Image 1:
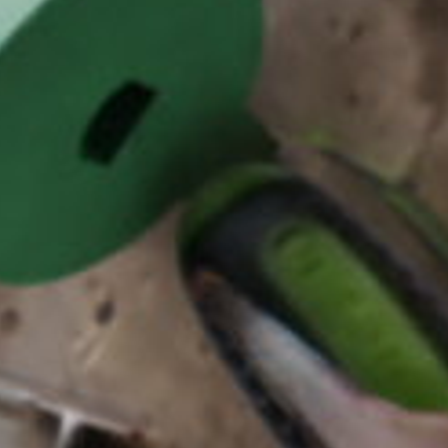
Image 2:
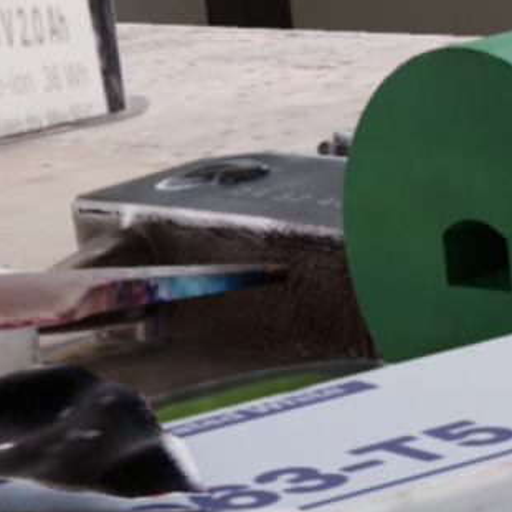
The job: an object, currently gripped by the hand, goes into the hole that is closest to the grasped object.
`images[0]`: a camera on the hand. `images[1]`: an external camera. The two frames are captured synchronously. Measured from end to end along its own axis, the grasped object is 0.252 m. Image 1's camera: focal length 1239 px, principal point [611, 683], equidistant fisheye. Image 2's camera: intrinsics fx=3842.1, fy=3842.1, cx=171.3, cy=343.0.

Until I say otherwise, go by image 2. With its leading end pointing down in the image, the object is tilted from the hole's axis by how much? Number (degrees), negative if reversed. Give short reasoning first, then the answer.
Leading end at [283, 272]
30 mm back along its center line: [110, 287]
If it were straight, that would be at [112, 317]
The difference has a component of 29.7 px up in the image
At about 7.43 px/mm, that's 29.7 / 7.43 = 4.0 mm
Its tail end leans asin(4.0 / 30) = 8° that way, so its leading end points down in the image
Final answer: 8
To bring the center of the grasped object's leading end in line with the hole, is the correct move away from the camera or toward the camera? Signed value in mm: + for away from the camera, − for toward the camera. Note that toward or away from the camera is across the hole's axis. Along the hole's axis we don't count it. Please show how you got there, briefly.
Image 2: leading end at [283, 272], hole at [476, 253]
Image 1: leading end at [196, 274], hole at [113, 122]
Let g be the gap along the axis, d the offset away from image 2's camera, and s the offset downward in image 2
s ≈ -4.6 mm
In image 2 it looks 26.5 mm out along the axis: 0.76 g + 0.65 d = 26.5
In image 1 it looks 8.2 mm across the axis (down is positive): 0.89 d - 0.45 s = 8.2
Solving: g = 29.0 mm, d = 6.9 mm
Final answer: -6.9
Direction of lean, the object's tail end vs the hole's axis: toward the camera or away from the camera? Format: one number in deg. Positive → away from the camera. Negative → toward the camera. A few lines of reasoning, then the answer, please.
Leading end at [283, 272]
30 mm back along its center line: [110, 287]
If it were straight, that would be at [112, 317]
The difference has a component of 4.3 px toward the camera
At about 4.26 px/mm, that's 4.3 / 4.26 = 1.0 mm
Its tail end leans asin(1.0 / 30) = 2° that way, so its leading end points away from the camera
Final answer: -2
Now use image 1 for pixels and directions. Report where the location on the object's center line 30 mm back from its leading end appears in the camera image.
[330, 409]
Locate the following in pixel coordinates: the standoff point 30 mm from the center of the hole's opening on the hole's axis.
[243, 235]
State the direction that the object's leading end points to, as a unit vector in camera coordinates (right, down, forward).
[-0.70, -0.69, 0.18]
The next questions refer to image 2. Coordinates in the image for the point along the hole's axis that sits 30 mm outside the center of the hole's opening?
[315, 297]
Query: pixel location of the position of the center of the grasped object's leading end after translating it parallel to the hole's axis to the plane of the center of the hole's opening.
[437, 231]
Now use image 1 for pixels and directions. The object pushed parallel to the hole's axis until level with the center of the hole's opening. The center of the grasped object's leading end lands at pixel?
[73, 163]
